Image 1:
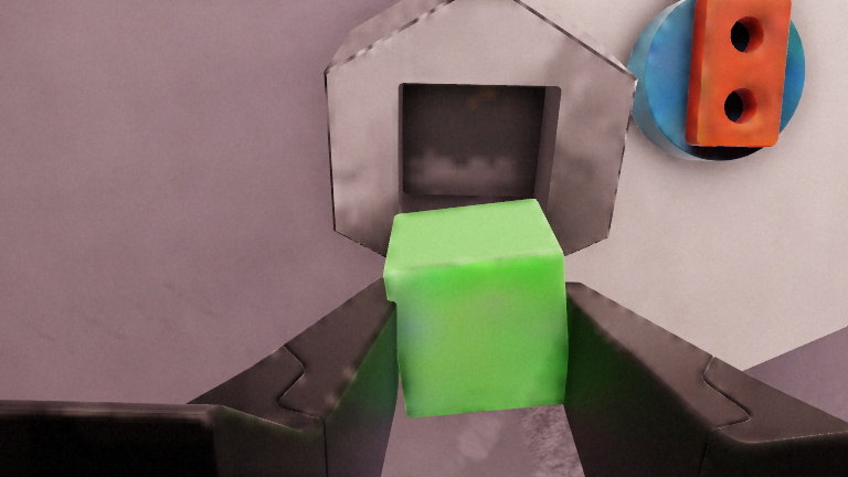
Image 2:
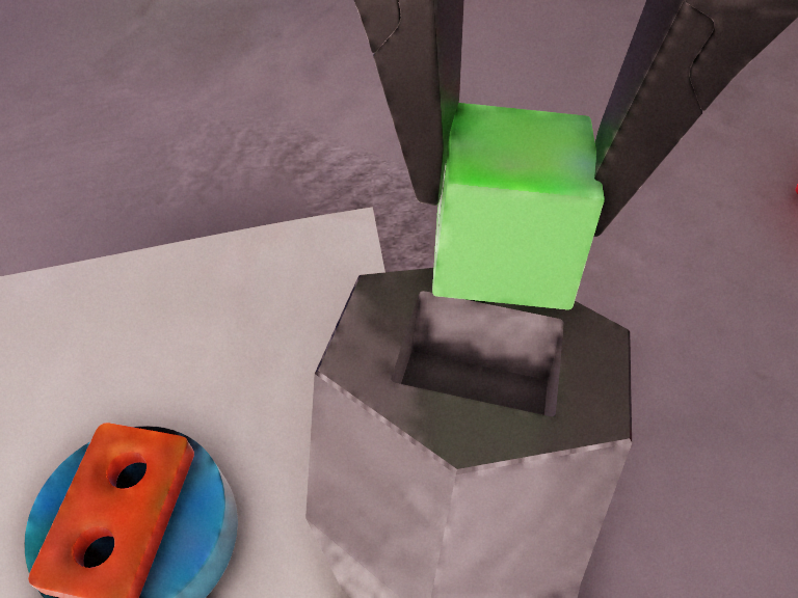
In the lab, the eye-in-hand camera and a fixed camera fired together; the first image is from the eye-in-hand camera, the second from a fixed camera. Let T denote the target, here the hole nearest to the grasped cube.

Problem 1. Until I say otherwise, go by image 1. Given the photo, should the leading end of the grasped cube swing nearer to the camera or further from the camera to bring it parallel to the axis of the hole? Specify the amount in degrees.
nearer, 8°

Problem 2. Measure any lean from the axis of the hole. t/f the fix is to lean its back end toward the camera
false
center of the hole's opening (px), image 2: [482, 348]
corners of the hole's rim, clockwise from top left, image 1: [397, 82], [562, 86], [544, 230], [398, 227]
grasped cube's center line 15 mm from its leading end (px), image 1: [476, 305]

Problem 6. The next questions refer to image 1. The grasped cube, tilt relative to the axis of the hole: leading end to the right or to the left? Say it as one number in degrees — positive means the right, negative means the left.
-1
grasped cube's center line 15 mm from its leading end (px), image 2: [513, 199]
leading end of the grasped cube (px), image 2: [501, 258]

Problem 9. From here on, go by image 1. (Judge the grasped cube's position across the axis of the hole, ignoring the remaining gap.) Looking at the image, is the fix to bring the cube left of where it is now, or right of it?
The fix is to bring it right.
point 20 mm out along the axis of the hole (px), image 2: [500, 261]
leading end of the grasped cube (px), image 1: [471, 270]
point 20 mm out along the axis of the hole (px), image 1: [481, 206]

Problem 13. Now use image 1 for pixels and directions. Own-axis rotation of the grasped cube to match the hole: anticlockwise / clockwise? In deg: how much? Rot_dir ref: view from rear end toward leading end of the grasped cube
clockwise, 8°

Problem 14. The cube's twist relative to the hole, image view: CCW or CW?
CCW

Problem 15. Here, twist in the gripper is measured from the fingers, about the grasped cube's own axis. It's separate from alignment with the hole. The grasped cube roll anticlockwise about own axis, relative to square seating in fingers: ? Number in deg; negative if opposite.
8
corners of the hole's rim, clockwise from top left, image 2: [420, 290], [564, 319], [555, 417], [389, 381]

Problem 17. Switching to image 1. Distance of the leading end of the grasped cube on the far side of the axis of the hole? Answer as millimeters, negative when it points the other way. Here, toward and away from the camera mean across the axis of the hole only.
19

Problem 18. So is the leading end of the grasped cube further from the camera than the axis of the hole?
yes
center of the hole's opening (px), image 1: [475, 161]
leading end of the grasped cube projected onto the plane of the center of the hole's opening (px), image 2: [494, 292]
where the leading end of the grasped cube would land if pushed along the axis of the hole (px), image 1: [470, 249]
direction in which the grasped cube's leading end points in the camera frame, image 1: [0.02, -0.36, 0.93]

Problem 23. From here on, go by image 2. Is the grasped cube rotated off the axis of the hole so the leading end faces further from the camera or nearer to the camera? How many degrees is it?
further, 8°

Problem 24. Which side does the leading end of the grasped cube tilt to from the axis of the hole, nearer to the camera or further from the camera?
further
